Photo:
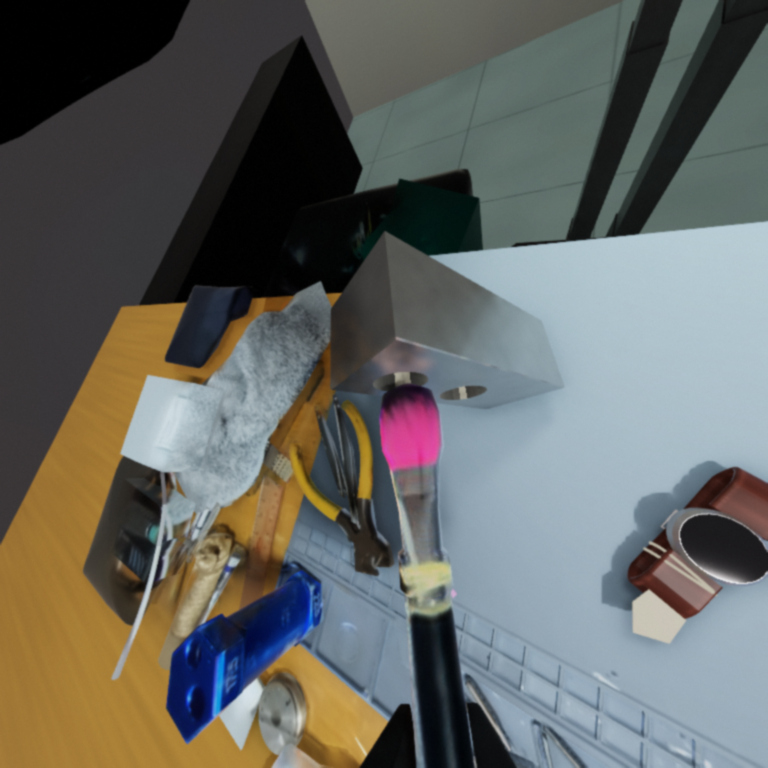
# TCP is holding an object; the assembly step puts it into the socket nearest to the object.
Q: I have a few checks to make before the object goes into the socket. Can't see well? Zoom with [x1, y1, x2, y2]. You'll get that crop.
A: [220, 300, 630, 710]
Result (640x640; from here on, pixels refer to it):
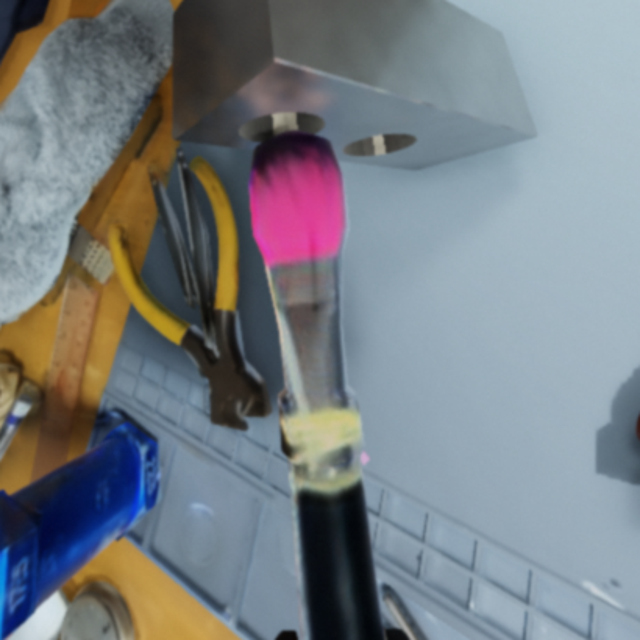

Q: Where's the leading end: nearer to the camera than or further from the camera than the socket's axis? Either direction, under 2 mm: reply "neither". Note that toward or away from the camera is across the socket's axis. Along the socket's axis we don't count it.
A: nearer

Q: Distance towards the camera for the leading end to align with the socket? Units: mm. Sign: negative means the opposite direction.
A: -6.8

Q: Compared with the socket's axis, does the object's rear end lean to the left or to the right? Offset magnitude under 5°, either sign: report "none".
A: none

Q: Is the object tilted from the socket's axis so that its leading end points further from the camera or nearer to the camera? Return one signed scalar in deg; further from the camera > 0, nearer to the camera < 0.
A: +2

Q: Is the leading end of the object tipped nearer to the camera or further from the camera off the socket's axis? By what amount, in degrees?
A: further, 2°
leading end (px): [290, 135]
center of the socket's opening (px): [281, 129]
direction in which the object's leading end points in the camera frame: [-0.06, -0.92, 0.38]
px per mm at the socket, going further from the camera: 1.2
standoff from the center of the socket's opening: 4.4 mm
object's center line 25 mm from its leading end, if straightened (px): [302, 236]
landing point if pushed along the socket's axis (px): [289, 119]
